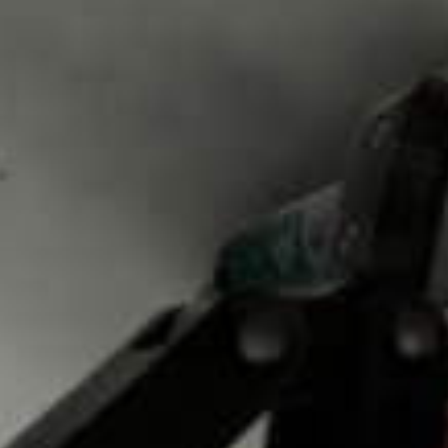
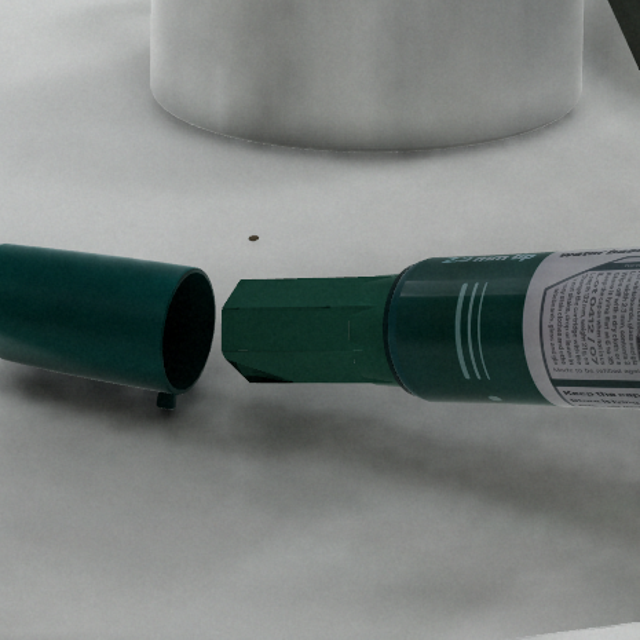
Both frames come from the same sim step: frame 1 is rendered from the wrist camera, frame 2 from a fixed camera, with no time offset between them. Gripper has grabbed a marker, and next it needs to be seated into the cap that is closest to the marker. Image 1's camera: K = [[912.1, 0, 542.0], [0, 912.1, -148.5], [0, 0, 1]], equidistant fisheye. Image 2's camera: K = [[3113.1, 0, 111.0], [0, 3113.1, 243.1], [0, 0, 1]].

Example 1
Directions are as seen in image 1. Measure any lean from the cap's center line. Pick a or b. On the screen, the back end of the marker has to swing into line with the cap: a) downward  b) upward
b
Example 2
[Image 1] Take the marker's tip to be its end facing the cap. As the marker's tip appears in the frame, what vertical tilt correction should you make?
Tip tilted down
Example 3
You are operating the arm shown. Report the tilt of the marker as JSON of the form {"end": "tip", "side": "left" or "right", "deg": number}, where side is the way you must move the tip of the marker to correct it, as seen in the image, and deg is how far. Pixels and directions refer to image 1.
{"end": "tip", "side": "right", "deg": 9}
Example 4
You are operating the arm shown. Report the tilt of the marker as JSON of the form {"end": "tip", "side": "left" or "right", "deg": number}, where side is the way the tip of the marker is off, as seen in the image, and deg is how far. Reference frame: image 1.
{"end": "tip", "side": "left", "deg": 9}
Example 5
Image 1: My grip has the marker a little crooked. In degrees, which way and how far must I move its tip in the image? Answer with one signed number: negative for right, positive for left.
-9°
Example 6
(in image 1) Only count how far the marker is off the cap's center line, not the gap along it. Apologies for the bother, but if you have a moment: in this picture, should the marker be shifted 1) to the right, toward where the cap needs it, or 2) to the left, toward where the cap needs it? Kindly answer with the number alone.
1
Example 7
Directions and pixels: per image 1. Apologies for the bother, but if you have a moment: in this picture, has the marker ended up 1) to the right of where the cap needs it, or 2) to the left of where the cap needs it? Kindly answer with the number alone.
2
